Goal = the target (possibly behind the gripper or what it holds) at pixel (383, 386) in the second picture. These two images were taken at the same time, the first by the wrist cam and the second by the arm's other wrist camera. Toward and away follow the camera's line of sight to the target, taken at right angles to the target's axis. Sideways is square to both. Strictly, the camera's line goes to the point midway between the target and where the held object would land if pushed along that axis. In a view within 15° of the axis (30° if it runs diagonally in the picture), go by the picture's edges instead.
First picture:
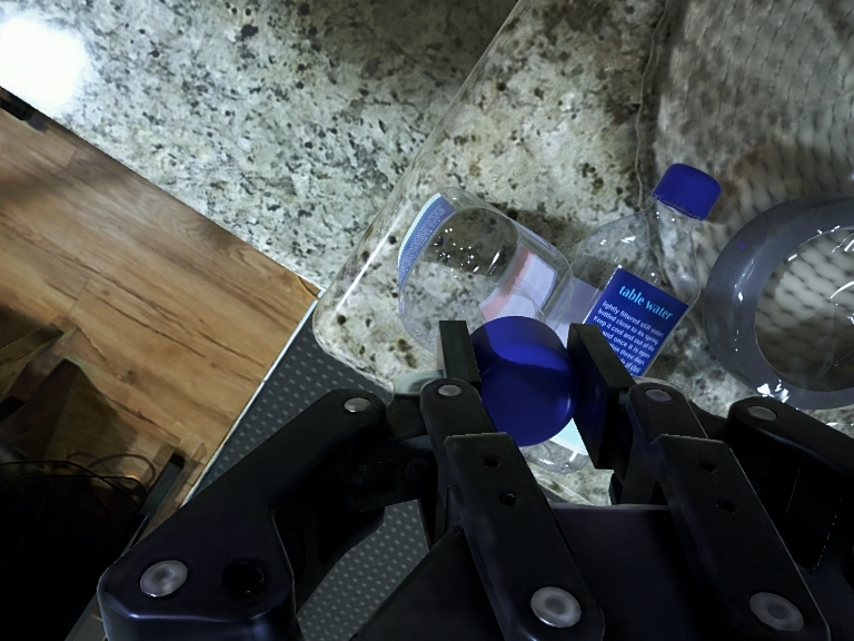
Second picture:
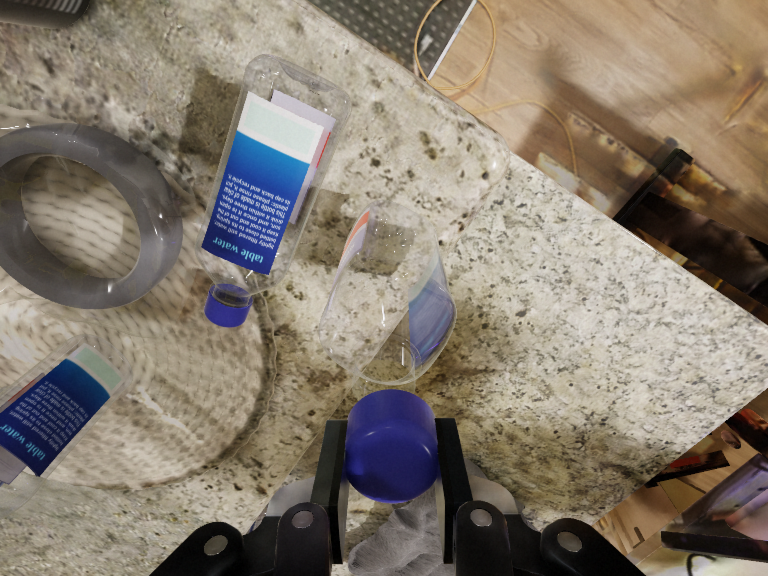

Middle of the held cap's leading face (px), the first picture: (511, 366)
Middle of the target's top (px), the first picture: (508, 333)
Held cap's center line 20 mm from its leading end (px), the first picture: (523, 403)
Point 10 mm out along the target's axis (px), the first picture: (514, 343)
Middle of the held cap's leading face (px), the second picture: (391, 428)
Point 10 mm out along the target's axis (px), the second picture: (382, 403)
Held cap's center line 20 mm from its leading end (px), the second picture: (391, 469)
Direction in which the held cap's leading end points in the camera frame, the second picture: [0.02, -0.31, 0.95]
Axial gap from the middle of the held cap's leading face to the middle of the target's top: 25.0 mm
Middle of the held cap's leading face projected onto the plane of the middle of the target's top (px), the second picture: (392, 382)
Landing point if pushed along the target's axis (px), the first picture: (496, 338)
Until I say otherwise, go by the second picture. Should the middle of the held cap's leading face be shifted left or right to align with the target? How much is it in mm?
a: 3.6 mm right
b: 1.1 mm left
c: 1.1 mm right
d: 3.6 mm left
d
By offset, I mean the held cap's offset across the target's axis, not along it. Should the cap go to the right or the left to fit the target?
It should go to the left.
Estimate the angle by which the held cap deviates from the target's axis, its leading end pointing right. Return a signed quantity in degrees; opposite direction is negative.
-1
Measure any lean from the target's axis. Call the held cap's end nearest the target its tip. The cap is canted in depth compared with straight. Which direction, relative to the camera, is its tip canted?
Away from the camera
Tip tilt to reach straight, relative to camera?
8° toward the camera.
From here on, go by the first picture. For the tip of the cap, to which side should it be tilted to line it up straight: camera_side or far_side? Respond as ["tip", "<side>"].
["tip", "far_side"]
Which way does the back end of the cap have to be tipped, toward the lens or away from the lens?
Toward the lens
